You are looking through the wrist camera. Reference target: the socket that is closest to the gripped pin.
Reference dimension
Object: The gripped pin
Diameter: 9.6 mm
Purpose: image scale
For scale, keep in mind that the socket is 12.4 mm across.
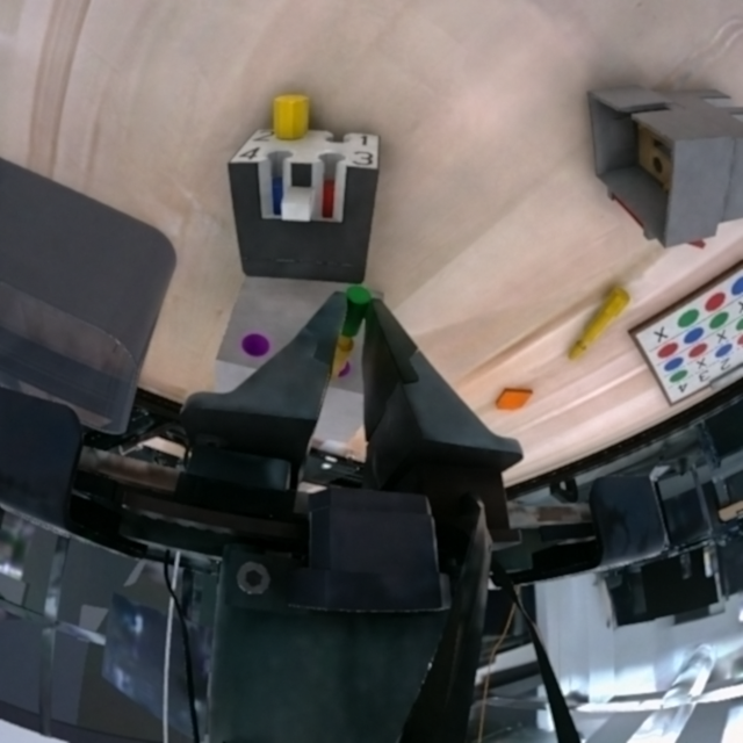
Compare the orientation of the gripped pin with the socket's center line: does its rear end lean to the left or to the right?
left
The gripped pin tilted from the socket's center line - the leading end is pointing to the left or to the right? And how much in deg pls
right, 6.5°
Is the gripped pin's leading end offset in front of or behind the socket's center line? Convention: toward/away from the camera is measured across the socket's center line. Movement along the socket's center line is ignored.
in front
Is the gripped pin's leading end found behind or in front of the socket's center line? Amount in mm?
in front, 9.2 mm
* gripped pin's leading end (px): (332, 378)
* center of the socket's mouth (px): (336, 364)
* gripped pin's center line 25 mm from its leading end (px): (342, 346)
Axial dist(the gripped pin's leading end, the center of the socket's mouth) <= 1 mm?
yes
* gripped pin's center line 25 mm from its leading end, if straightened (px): (348, 348)
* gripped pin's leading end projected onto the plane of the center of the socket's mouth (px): (331, 379)
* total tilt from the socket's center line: 6.6°
